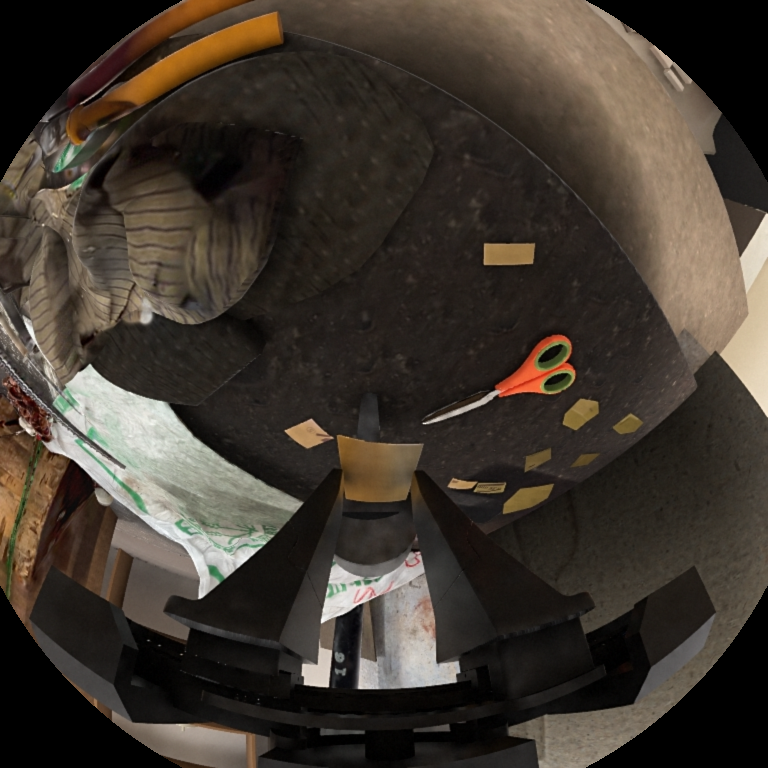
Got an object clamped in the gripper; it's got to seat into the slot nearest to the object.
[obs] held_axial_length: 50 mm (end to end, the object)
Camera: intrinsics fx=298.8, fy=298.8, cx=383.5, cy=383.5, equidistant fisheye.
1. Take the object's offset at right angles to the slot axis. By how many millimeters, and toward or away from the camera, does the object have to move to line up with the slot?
3.6 mm toward the camera.
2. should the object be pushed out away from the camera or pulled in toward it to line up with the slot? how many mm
pulled in toward the camera, 3.6 mm
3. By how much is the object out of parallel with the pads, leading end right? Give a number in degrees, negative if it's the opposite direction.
3
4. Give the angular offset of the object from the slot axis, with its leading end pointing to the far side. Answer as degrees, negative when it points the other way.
0
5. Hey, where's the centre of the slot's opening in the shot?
[367, 515]
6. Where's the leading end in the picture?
[376, 501]
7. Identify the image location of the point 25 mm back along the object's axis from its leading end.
[375, 475]
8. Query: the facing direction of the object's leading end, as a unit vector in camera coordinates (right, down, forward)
[-0.01, 0.73, 0.69]
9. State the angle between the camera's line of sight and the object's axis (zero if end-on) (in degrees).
24 degrees
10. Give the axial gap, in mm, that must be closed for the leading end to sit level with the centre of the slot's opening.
9.2 mm
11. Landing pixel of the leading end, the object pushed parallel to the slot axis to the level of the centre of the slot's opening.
[376, 508]
